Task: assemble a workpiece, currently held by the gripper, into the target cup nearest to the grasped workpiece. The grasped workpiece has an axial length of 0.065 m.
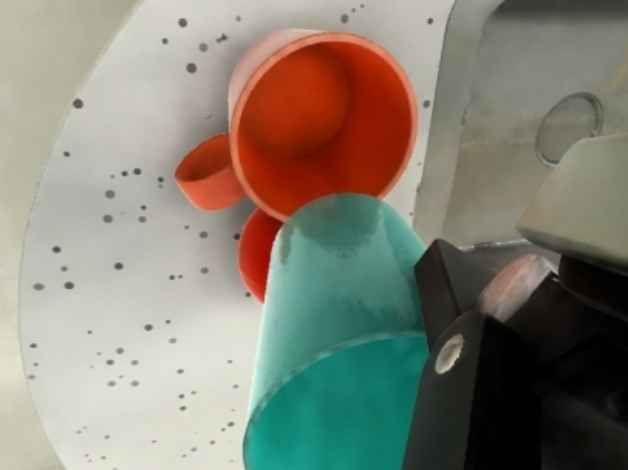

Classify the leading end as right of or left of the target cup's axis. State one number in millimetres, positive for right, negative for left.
-8.8

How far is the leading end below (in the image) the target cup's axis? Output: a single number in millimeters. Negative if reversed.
16.0

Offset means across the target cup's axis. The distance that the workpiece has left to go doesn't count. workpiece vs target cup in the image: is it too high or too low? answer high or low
low

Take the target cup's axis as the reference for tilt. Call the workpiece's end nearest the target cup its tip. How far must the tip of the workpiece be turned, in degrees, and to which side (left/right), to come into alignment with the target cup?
12 degrees, left

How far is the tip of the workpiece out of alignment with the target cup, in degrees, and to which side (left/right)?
12 degrees, right

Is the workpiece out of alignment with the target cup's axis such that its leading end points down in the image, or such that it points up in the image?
Down
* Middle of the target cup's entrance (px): [328, 140]
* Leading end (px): [343, 258]
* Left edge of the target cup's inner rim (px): [237, 151]
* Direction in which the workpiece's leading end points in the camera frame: [-0.11, -0.56, 0.82]
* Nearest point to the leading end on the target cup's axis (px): [377, 196]
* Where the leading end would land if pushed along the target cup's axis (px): [301, 193]
